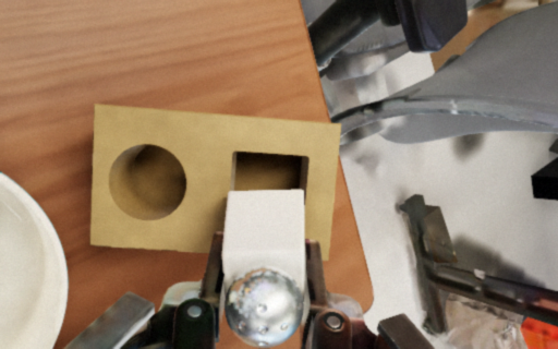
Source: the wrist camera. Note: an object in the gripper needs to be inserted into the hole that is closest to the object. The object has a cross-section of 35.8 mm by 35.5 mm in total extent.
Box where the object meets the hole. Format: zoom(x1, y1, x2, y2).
zoom(150, 49, 450, 349)
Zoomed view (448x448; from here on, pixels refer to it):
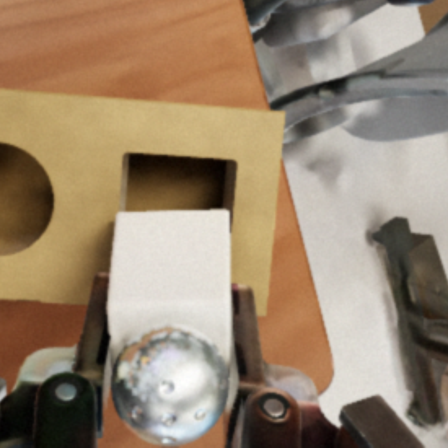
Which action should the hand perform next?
Tilt the object's tail end 10° toward the top of the picture, pivoting on its leading end. Twist it 6° clockwise, as seen from its tail end. Move the object 1 mm to the right and 15 mm toward the top of the picture. Then guide it straight in.
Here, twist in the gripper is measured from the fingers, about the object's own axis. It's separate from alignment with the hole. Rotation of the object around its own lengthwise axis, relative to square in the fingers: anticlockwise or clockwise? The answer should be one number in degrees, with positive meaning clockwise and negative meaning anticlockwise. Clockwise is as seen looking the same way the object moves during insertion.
-7
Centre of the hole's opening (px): [176, 212]
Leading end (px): [173, 262]
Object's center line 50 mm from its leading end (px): [171, 342]
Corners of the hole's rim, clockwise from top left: [123, 151], [237, 160], [228, 272], [115, 264]
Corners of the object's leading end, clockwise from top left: [115, 210], [229, 208], [229, 311], [121, 313]
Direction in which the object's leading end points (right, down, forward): [-0.02, -0.28, 0.96]
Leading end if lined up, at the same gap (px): [176, 214]
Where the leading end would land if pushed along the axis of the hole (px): [173, 259]
